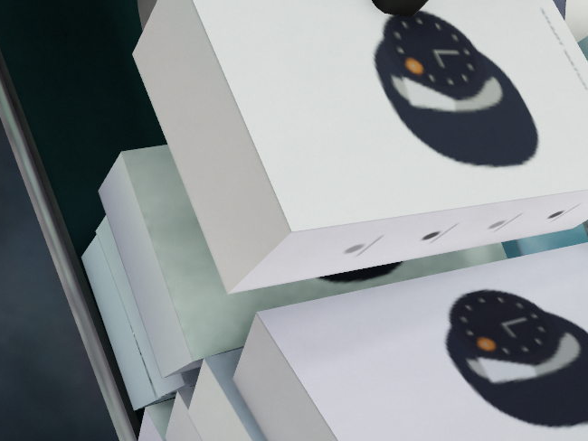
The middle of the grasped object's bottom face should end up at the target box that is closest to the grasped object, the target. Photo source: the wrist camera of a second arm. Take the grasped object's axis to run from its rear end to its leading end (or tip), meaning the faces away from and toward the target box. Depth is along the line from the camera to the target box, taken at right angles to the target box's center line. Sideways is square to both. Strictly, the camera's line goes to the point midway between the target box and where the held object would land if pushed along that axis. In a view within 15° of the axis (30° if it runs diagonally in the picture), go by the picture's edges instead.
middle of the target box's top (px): (337, 214)
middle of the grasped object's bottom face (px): (381, 153)
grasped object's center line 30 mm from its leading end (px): (443, 94)
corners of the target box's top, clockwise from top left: (120, 149), (447, 101), (510, 265), (192, 362)
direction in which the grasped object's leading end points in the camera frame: [-0.42, 0.37, 0.83]
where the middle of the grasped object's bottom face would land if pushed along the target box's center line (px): (314, 203)
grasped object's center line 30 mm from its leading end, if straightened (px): (442, 107)
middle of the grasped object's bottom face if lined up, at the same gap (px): (407, 166)

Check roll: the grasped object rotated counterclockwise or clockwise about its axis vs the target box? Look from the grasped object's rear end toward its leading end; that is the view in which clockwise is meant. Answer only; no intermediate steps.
clockwise

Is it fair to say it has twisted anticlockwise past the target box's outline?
No

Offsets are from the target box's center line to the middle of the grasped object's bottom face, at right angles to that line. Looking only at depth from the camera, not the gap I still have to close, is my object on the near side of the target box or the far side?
It's on the near side.

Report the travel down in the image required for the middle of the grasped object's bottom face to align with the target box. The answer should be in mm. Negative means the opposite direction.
9

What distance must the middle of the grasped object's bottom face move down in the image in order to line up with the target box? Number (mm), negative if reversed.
9

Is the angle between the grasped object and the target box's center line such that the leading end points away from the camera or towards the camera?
towards
